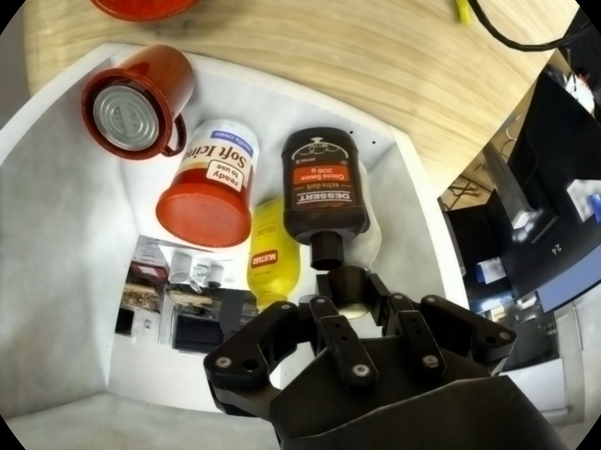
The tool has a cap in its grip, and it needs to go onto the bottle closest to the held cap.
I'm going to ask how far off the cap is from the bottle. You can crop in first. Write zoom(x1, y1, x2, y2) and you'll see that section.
zoom(280, 240, 390, 350)
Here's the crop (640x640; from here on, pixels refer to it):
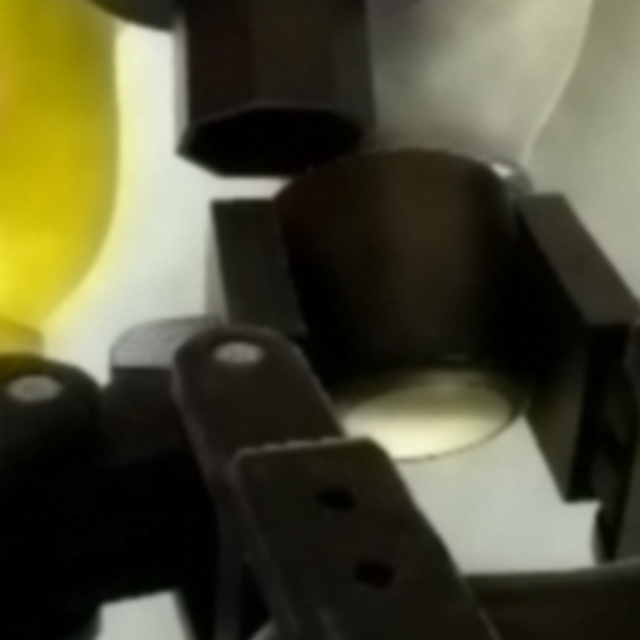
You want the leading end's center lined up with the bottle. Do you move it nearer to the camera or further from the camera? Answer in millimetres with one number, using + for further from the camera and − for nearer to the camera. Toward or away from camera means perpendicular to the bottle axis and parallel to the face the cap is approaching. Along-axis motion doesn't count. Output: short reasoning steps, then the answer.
Leading end at [385, 223], bottle at [275, 143]
Gap along the axis ≈ 13.9 mm
Pushed straight on, it lands at [377, 120]
Its miss has a component of 15.0 px nearer to the camera
Scale that way ≈ 3.14 px/mm
Offset = 15.0 / 3.14 = 4.8 mm
Answer: 4.8
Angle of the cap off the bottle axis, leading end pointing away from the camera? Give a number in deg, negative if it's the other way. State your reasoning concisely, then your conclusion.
If it were straight, the cap would be seen about 70° from end-on
It's seen about 58° from end-on
Its back end leans 70 - 58 = 12° nearer to the camera, so its leading end points further from the camera
Answer: 12
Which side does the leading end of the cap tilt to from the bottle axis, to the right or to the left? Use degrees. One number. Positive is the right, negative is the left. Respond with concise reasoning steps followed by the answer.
Leading end at [385, 223]
20 mm back along its center line: [403, 368]
If it were straight, that would be at [397, 382]
The difference has a component of 5.7 px to the right
At about 8.67 px/mm, that's 5.7 / 8.67 = 0.7 mm
Its back end leans asin(0.7 / 20) = 2° that way, so its leading end points to the left
Answer: -2
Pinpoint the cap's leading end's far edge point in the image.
[387, 288]
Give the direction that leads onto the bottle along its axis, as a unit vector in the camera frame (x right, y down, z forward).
[0.00, -0.84, 0.54]
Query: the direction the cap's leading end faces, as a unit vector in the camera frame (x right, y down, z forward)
[0.00, -0.70, 0.72]
